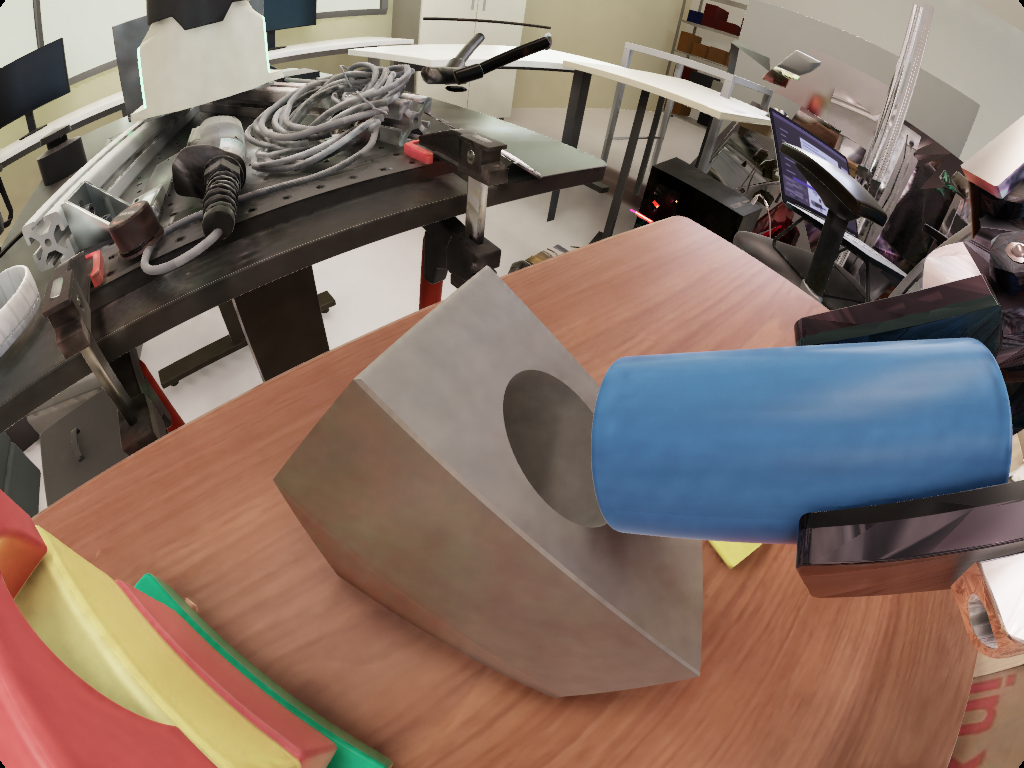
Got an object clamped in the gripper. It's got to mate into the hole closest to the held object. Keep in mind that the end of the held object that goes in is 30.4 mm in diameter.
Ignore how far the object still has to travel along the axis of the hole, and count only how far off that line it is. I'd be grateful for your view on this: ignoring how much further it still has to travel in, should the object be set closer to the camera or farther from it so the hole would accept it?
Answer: farther
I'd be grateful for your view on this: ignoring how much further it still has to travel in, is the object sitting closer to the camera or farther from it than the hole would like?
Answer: closer
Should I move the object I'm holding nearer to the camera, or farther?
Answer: I should move it farther.
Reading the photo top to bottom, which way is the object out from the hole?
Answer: Toward the bottom
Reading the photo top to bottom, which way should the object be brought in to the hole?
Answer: Toward the top
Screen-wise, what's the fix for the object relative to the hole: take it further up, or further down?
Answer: Take it further up on the screen.
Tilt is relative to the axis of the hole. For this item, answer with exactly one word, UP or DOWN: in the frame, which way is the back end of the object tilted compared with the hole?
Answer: DOWN
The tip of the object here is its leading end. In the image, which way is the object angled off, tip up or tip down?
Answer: Tip up
